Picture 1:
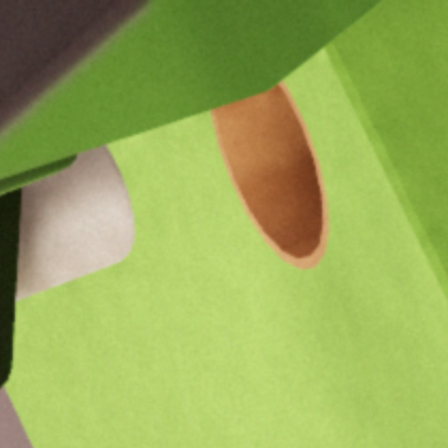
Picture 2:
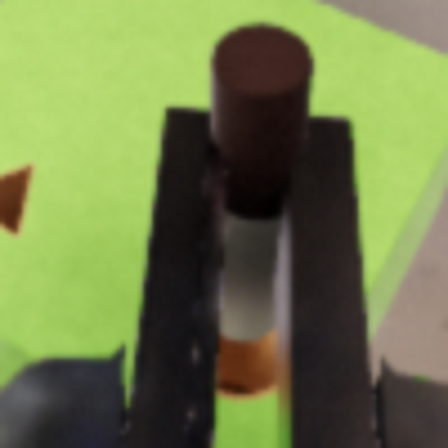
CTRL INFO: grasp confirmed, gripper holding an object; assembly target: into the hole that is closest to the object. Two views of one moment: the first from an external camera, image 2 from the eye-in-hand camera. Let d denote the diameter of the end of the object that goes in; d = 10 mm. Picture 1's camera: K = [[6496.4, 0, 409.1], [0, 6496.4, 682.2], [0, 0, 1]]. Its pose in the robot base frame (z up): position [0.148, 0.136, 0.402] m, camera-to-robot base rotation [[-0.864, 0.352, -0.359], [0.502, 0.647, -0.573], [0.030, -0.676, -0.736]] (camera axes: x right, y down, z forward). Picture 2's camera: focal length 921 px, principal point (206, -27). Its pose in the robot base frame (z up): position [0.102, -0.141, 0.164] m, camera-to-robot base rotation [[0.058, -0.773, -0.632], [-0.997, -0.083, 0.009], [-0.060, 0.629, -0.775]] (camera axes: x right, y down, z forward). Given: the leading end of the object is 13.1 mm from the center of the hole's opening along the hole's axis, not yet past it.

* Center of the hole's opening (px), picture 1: (267, 153)
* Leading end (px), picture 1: (102, 189)
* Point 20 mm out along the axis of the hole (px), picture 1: (9, 249)
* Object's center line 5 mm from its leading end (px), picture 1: (37, 213)
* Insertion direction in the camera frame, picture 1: [0.86, -0.35, 0.36]
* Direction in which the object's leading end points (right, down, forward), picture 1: [0.85, -0.36, 0.38]
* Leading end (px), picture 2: (242, 306)
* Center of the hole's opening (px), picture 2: (238, 340)
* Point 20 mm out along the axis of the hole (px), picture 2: (251, 255)
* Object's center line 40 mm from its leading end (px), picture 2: (268, 89)
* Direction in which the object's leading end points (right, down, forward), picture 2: [-0.04, 0.77, 0.64]
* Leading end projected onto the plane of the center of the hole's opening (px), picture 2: (234, 359)
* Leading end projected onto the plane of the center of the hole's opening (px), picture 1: (271, 126)
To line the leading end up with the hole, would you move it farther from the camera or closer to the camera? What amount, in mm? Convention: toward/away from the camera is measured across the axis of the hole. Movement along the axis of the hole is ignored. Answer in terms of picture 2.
Farther, 2.9 mm
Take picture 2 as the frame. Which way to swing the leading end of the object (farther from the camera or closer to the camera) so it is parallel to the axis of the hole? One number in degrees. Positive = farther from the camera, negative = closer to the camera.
-1
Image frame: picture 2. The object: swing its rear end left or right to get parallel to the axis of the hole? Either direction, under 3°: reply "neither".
neither
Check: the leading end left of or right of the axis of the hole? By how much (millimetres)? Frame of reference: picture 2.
Left, 0.2 mm
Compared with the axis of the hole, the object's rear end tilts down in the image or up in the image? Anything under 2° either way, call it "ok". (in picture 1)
ok
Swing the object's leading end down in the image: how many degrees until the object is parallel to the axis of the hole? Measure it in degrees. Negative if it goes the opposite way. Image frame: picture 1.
0
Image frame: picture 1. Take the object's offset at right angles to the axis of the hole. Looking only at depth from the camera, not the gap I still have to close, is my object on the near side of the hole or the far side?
It's on the near side.
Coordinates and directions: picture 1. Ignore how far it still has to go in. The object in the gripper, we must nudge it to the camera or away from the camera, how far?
Away from the camera, 2.5 mm.
